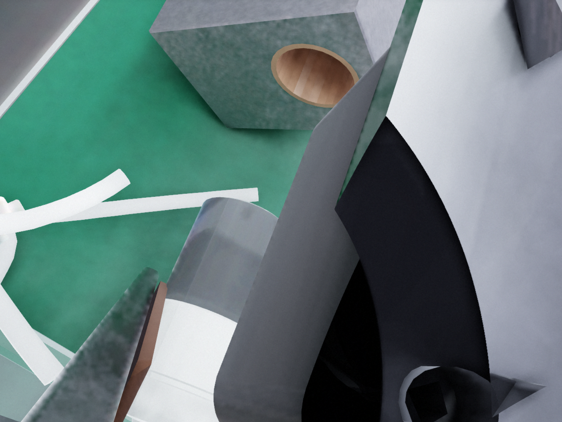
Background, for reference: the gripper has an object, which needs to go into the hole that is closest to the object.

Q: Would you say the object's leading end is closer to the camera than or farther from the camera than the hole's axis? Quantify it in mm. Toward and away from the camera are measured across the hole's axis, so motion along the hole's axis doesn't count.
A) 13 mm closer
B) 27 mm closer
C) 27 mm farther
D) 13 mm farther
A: A

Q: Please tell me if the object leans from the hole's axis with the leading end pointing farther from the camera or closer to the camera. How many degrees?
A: Farther, 4 deg

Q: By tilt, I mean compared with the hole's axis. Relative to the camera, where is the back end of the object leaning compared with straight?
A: Toward the camera
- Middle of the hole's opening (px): (314, 78)
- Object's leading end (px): (249, 215)
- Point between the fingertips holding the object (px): (191, 346)
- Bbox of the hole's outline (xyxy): [276, 48, 354, 104]
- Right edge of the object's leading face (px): (289, 231)
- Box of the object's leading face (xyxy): [210, 192, 289, 236]
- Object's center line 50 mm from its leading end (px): (169, 412)
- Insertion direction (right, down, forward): [0.32, -0.88, 0.36]
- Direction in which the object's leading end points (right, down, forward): [0.32, -0.85, 0.42]
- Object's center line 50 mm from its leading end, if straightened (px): (171, 412)
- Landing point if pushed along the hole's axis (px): (315, 50)
